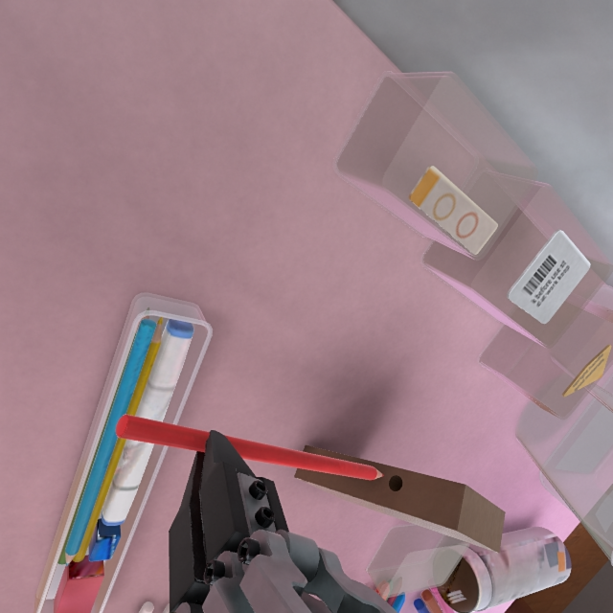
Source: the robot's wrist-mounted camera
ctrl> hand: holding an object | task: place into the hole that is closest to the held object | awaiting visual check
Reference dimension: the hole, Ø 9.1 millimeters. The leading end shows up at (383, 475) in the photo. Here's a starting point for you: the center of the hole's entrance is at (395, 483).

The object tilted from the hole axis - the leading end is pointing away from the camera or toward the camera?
away
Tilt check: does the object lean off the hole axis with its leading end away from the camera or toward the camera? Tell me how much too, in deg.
5 degrees away
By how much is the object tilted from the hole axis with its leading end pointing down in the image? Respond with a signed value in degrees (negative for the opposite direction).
-9
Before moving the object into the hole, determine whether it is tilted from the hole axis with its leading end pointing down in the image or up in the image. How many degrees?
9 degrees up
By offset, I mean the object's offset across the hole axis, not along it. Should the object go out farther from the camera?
No
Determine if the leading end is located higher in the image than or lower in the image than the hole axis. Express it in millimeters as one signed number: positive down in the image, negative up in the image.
0
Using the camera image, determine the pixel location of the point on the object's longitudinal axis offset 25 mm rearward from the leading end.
(360, 471)
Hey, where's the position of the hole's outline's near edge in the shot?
(401, 486)
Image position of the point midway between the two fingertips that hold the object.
(211, 435)
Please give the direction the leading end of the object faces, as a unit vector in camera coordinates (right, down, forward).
[0.63, 0.36, 0.69]
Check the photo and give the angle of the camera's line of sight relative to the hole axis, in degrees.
32
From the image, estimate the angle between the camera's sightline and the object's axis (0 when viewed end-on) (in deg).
30
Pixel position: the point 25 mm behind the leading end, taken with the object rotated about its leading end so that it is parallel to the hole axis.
(360, 462)
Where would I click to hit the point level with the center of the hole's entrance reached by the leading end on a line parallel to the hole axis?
(389, 478)
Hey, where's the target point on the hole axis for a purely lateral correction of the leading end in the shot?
(390, 480)
